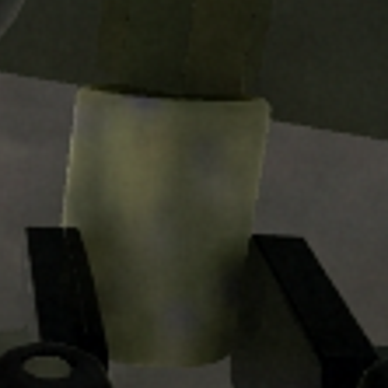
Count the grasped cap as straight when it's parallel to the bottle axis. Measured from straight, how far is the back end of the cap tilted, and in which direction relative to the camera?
11°, toward the camera

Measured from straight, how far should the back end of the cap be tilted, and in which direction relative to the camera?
11°, away from the camera

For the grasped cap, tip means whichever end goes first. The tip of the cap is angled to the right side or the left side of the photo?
It is angled to the left side.
